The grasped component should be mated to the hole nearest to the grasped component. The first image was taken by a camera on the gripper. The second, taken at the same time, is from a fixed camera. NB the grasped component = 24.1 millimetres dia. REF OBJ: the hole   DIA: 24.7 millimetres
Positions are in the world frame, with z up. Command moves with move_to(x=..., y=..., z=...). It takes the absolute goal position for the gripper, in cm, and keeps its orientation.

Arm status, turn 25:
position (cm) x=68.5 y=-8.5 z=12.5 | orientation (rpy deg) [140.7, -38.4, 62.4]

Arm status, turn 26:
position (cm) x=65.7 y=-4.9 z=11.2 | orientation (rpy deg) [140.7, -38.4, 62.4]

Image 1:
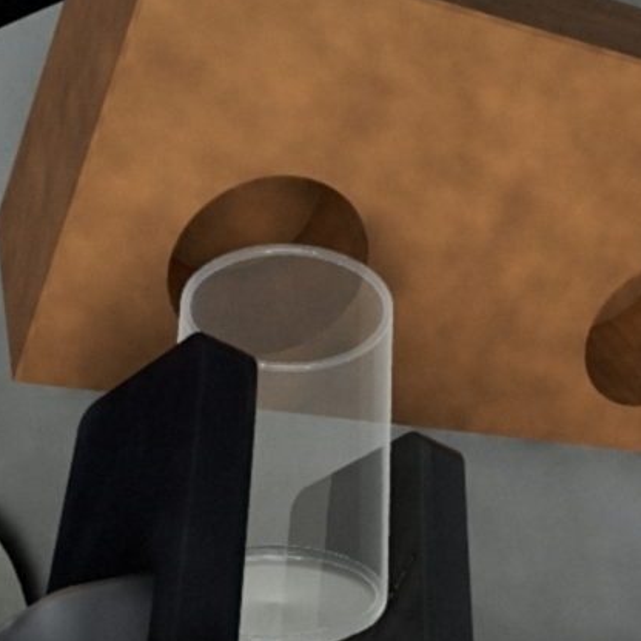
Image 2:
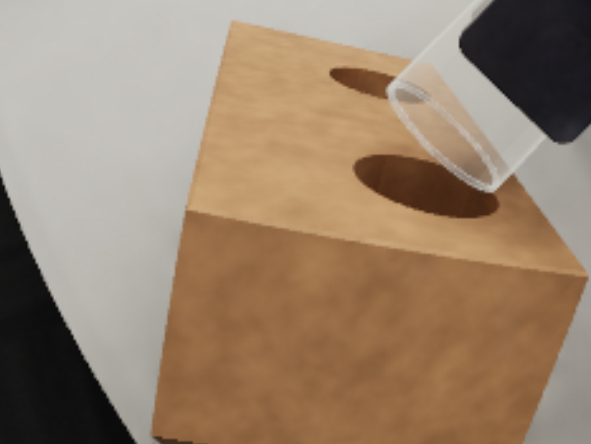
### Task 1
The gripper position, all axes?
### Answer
x=65.7 y=-4.9 z=11.2

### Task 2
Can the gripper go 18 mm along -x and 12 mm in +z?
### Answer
move_to(x=63.9, y=-4.9, z=12.4)

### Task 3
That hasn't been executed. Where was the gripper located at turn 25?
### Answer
x=68.5 y=-8.5 z=12.5
